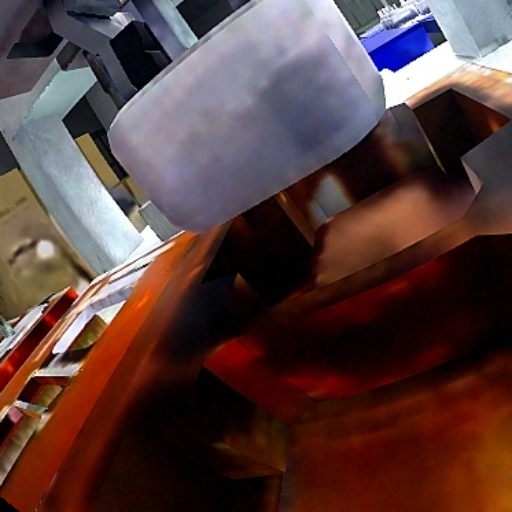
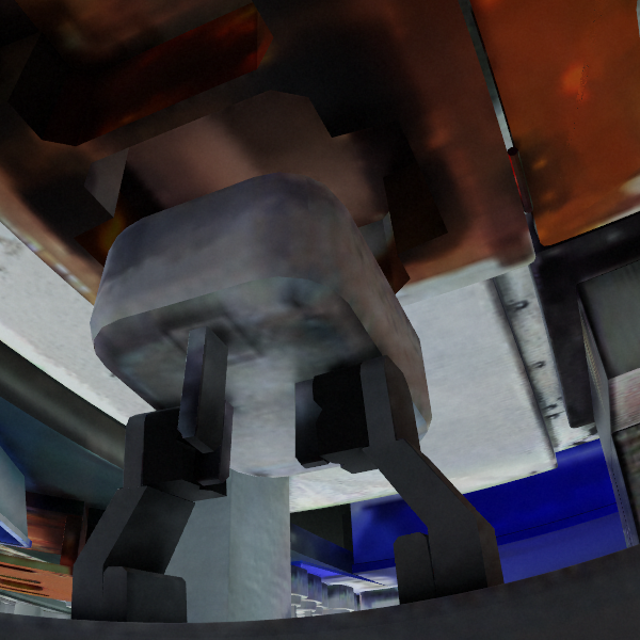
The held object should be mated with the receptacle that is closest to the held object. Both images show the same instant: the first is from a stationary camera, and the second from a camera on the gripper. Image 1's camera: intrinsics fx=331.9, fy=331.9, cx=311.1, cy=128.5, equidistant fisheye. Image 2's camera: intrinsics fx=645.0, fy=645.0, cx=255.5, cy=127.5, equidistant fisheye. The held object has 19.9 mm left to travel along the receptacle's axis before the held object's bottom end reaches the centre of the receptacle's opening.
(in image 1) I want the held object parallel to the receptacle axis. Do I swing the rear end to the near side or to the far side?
far side

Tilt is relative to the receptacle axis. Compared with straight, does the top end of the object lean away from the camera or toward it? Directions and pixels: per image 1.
toward

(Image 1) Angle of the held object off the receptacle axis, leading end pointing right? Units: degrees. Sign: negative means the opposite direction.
+2

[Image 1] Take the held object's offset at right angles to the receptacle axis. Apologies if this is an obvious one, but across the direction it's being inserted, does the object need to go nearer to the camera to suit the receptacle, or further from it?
nearer

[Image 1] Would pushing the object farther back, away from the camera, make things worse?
Yes
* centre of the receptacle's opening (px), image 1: (339, 180)
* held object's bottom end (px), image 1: (291, 130)
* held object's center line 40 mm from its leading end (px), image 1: (208, 14)
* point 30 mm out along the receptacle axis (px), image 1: (281, 94)
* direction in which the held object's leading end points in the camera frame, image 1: [0.56, 0.79, 0.27]
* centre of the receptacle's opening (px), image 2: (260, 238)
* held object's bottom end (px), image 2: (276, 299)
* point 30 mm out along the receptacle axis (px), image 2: (260, 335)
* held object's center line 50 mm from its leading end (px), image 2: (274, 489)
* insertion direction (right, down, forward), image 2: [0.01, -0.64, 0.77]
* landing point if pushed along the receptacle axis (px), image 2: (275, 237)
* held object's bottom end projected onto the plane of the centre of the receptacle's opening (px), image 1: (328, 184)
